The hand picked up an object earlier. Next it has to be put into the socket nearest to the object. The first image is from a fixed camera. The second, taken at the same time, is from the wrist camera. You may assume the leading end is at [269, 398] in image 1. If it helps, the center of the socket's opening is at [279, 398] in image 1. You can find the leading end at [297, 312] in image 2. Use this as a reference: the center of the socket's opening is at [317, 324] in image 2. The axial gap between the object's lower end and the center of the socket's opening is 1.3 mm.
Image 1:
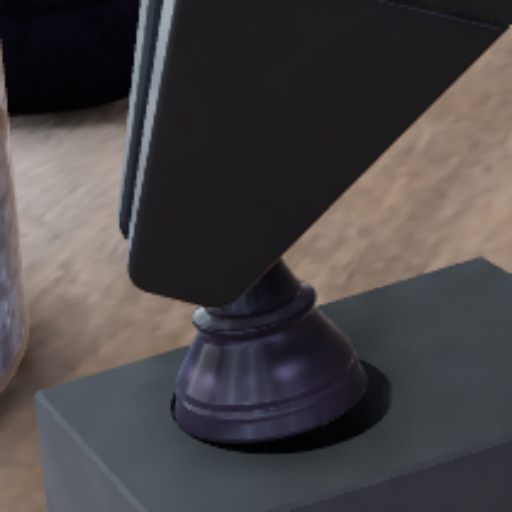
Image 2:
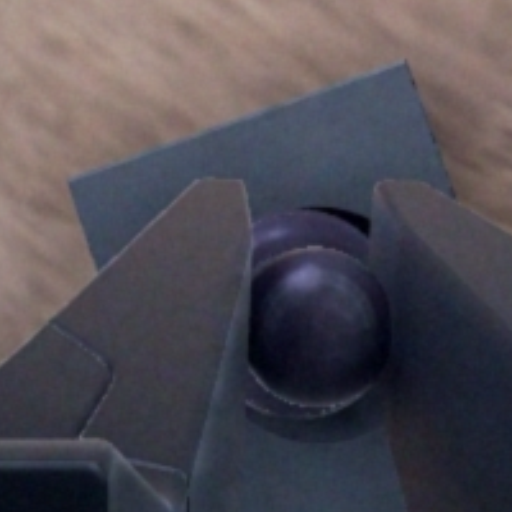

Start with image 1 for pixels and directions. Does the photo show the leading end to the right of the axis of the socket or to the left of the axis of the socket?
left

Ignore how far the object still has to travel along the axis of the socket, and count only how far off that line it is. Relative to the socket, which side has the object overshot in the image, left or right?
Left
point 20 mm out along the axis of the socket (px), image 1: [276, 228]
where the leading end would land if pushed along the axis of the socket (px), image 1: [269, 409]

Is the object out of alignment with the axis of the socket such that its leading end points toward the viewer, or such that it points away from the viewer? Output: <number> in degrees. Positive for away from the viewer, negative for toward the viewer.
-3
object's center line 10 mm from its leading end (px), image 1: [254, 314]
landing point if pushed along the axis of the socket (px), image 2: [297, 309]
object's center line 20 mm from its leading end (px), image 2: [311, 322]

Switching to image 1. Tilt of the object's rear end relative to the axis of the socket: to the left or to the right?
left
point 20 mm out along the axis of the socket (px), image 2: [317, 365]
